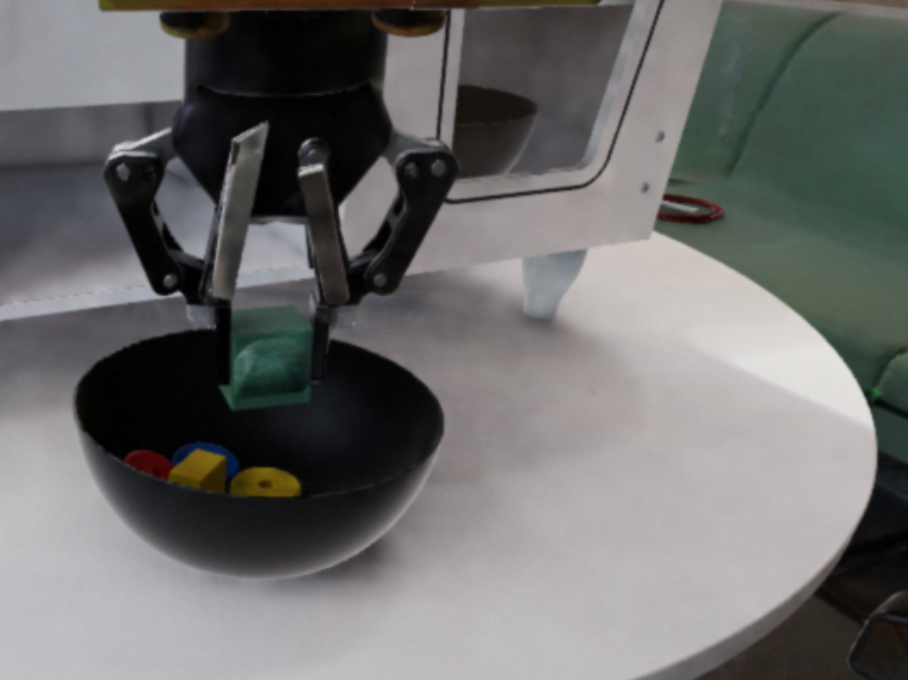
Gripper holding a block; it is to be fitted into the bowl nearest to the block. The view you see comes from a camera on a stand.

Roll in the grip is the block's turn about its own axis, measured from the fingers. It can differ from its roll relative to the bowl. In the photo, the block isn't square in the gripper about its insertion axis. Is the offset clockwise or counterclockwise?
Counterclockwise
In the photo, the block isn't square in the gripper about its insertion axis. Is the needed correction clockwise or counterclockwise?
Clockwise
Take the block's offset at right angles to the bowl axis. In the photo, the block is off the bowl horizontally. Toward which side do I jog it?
The left side
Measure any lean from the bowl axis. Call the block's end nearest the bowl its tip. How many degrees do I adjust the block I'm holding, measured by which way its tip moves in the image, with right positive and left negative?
-2.0°
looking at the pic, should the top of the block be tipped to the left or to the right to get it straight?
right
